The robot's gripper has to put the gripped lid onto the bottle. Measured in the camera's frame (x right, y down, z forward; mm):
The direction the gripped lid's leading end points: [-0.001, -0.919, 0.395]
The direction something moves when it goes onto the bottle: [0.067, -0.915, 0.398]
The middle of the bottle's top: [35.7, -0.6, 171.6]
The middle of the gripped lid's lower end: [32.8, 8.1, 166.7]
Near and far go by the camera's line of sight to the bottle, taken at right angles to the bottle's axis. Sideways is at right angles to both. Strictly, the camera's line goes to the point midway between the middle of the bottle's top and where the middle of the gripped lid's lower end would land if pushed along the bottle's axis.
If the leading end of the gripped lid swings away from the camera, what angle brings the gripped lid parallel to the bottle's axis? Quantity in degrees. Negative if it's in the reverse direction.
1
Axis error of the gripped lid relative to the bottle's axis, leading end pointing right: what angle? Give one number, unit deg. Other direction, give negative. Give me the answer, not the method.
-4
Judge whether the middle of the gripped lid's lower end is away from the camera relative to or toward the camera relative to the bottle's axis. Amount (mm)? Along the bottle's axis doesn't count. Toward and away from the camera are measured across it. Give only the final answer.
toward, 1.5 mm
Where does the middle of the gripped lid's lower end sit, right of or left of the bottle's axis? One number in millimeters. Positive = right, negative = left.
-2.0
